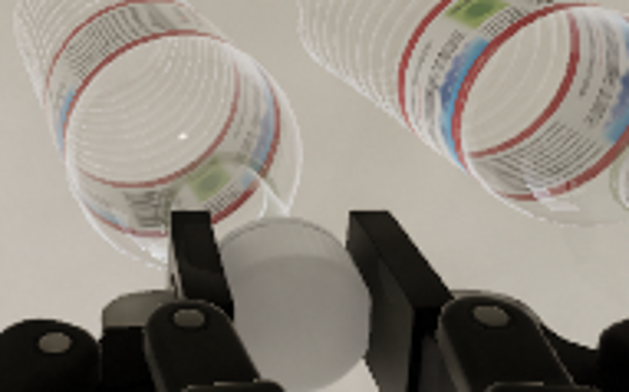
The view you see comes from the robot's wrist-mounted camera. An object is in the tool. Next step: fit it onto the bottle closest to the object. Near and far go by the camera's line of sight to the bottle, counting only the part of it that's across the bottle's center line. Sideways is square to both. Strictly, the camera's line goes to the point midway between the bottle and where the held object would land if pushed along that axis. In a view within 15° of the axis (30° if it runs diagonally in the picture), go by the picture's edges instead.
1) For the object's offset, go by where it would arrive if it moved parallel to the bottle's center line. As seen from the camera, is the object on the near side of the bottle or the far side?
near
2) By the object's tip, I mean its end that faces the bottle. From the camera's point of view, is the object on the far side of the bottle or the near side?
The near side
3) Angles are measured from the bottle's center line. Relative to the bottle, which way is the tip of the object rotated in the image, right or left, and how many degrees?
Right, 7 degrees
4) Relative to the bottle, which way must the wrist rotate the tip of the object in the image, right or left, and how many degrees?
Left, 7 degrees
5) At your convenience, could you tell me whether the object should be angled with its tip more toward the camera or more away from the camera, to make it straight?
Toward
